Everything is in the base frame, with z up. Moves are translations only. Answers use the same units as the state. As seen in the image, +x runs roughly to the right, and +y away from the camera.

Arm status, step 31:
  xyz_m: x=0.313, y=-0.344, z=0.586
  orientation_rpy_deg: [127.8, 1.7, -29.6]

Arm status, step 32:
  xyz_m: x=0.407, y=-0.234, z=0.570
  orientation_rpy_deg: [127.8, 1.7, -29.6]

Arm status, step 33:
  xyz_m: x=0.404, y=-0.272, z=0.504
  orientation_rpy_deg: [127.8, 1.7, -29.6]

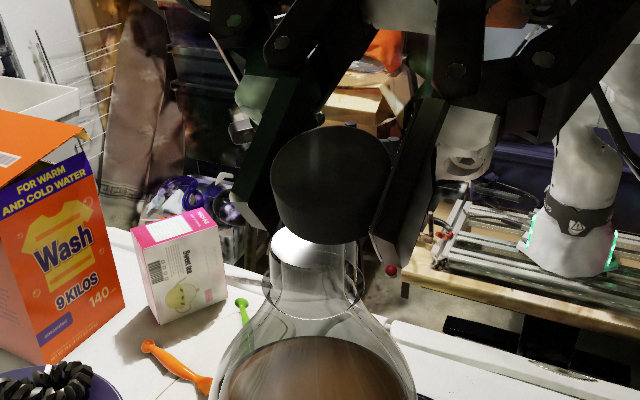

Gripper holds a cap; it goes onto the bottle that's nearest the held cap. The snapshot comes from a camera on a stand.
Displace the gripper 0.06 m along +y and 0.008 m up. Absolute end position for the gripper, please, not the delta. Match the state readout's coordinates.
x=0.404, y=-0.212, z=0.512
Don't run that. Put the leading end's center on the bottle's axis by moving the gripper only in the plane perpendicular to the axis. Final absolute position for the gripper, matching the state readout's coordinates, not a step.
x=0.398, y=-0.271, z=0.504
